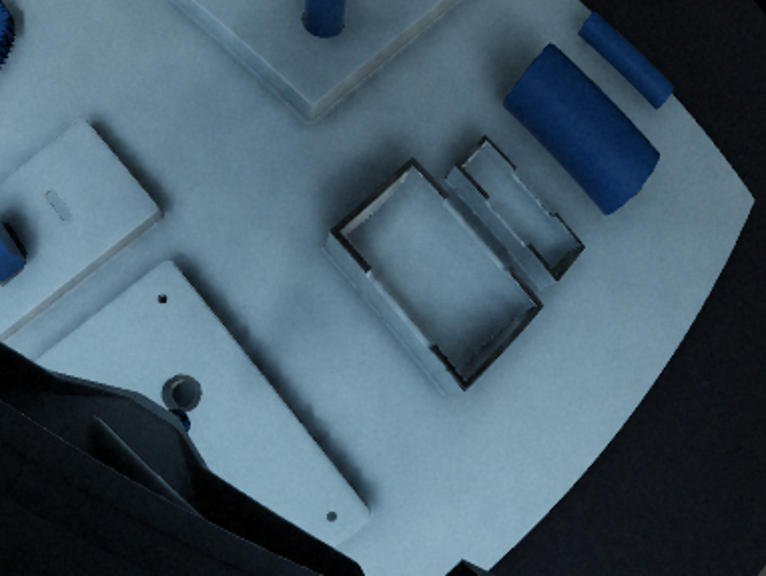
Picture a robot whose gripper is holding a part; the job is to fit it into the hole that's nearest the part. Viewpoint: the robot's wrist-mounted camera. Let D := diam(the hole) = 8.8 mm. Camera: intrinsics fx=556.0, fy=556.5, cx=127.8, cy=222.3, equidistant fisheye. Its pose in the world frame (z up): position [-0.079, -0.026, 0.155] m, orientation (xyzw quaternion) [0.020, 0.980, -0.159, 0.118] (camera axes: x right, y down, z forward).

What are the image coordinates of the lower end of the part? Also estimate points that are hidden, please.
(176, 423)
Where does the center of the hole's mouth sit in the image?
(181, 393)
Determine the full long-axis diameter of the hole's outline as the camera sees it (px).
28
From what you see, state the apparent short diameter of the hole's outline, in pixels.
27
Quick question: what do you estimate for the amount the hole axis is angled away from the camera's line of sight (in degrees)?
8
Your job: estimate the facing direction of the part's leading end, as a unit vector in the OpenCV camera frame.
[0.48, 0.24, 0.84]
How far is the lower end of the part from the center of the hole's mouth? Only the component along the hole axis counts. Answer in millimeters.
Hard to tell when looking along the axis: about 19 to 38 mm. A side view would help.
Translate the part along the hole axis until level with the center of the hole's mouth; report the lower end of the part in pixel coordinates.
(192, 419)
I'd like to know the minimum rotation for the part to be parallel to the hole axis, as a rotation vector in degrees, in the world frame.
[2, -15, 0]
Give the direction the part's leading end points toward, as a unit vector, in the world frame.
[-0.26, -0.04, -0.96]
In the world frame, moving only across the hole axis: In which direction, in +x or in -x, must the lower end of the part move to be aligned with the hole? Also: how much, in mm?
3.5 mm +x
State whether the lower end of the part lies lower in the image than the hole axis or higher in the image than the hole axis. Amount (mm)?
8.3 mm lower
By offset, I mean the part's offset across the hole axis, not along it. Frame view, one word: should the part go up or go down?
up
